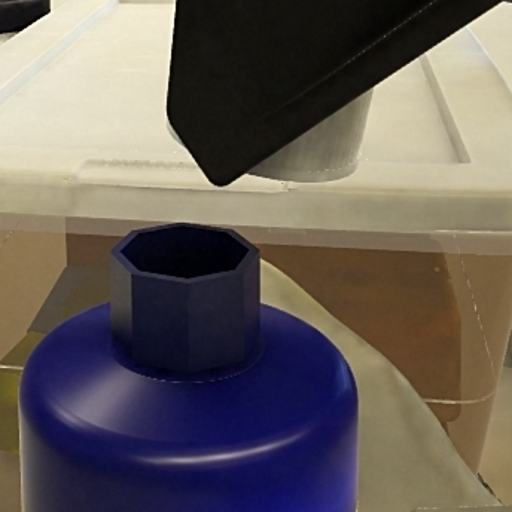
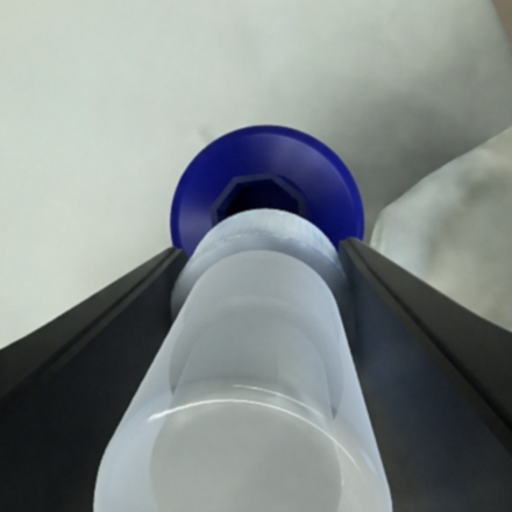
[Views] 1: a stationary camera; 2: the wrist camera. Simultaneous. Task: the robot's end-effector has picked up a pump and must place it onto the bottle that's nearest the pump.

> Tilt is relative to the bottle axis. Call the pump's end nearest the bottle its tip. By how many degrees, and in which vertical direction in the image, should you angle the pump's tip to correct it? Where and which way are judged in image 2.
11° down
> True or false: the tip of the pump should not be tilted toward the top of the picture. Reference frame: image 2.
True
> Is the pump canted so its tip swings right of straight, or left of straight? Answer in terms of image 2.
Left
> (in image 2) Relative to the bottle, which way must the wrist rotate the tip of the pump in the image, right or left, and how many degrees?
Right, 2 degrees
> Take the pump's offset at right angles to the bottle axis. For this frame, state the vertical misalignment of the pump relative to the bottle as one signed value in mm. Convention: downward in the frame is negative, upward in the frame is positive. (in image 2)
-11.2 mm
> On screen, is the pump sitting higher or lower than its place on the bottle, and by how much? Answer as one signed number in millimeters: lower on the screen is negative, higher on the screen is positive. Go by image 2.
-11.2 mm
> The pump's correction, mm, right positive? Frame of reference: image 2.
-2.6 mm
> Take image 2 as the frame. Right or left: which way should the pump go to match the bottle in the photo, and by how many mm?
Left, 2.6 mm
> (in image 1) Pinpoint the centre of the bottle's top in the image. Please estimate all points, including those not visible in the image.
(184, 250)
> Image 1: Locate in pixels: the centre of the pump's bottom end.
(261, 140)
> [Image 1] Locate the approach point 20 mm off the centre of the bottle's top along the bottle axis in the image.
(182, 119)
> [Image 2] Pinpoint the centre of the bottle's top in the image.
(258, 221)
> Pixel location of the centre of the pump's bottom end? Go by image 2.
(265, 286)
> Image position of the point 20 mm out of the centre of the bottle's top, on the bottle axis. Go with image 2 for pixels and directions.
(249, 222)
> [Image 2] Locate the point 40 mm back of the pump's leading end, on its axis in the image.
(249, 434)
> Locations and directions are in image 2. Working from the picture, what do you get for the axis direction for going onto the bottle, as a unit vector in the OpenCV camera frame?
[0.10, 0.09, 0.99]
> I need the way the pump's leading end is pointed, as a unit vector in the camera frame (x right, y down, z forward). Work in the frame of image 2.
[0.07, -0.11, 0.99]
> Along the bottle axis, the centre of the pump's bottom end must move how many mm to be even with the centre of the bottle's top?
17.7 mm
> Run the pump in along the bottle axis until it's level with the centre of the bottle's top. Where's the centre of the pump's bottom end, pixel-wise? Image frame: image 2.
(271, 274)
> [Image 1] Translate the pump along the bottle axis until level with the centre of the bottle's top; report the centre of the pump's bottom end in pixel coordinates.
(261, 258)
